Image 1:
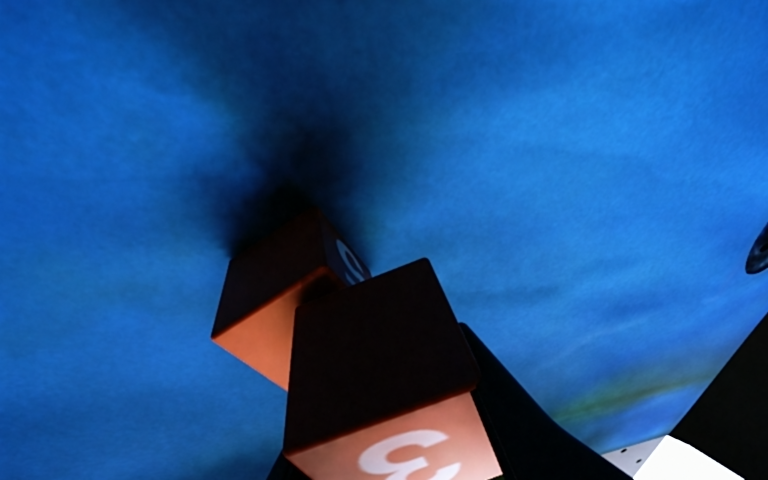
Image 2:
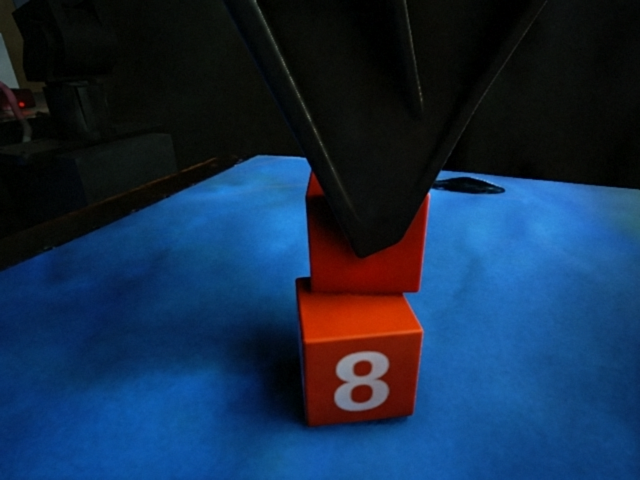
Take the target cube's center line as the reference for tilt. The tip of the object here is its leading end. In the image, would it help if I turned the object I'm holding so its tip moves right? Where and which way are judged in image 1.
No
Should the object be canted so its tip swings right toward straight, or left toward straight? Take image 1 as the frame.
Left
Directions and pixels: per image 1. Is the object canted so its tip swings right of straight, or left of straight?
Right
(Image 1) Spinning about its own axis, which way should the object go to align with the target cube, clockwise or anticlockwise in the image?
It should go anticlockwise.
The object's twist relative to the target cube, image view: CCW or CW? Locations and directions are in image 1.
CW
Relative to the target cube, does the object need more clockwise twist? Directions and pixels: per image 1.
No.
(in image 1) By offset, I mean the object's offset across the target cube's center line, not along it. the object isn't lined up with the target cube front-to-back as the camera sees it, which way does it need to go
back, away from the camera
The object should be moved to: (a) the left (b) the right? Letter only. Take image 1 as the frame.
a
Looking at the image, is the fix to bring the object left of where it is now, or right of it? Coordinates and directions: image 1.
The fix is to bring it left.
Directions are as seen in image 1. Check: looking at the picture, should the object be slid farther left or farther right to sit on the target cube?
Farther left
